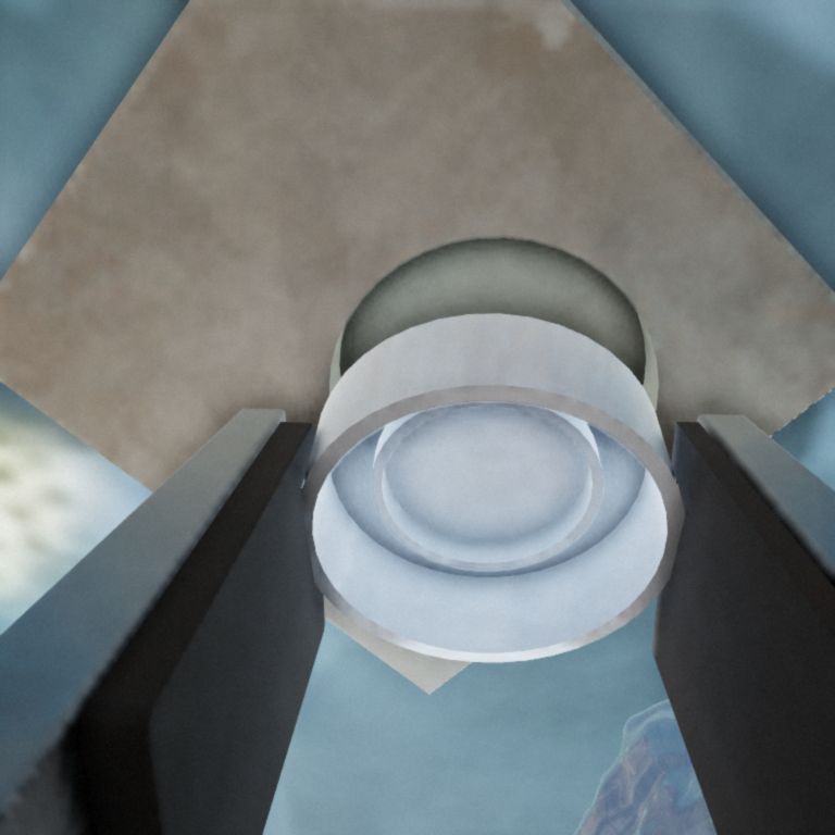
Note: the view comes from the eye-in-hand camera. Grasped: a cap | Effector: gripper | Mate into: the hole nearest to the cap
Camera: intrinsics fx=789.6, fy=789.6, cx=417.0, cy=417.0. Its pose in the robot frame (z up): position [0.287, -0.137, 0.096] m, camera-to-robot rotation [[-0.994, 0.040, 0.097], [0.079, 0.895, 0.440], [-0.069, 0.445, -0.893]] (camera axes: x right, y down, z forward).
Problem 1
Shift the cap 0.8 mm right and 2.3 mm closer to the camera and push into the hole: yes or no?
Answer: No. Swing the cap's rear end 10° closer to the camera, pivoting on its leading end. Then make that move, and slide it straight in.
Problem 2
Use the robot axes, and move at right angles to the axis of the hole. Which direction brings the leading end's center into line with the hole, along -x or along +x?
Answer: -x
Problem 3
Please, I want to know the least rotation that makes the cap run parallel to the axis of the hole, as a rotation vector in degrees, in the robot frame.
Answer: [10, 0, 0]
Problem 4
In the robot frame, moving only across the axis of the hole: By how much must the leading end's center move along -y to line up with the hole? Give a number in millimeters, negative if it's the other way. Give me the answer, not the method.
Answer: 2.3
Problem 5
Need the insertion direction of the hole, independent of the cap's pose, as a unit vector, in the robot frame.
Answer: [0.00, 0.00, -1.00]
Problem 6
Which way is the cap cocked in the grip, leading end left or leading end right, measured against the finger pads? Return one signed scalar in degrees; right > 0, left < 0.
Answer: 0
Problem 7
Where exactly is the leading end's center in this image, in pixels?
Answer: (485, 457)
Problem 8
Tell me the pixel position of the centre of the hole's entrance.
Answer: (491, 399)
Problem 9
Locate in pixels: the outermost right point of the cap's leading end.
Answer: (658, 454)
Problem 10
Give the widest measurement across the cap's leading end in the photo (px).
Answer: 341
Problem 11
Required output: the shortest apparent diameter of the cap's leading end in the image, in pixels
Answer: 264
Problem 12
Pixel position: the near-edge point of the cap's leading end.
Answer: (481, 307)
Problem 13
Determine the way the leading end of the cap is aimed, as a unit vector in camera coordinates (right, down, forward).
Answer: [0.06, -0.60, 0.80]
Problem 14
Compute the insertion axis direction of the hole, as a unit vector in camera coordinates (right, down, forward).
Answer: [0.07, -0.44, 0.89]
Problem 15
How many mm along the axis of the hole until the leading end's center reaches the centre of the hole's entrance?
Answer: 8.9 mm
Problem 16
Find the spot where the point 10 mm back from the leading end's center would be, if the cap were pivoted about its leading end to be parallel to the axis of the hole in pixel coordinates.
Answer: (486, 511)
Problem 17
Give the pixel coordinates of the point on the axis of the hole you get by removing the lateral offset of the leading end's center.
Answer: (492, 436)
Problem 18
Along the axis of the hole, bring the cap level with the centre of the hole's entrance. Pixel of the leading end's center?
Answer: (484, 418)
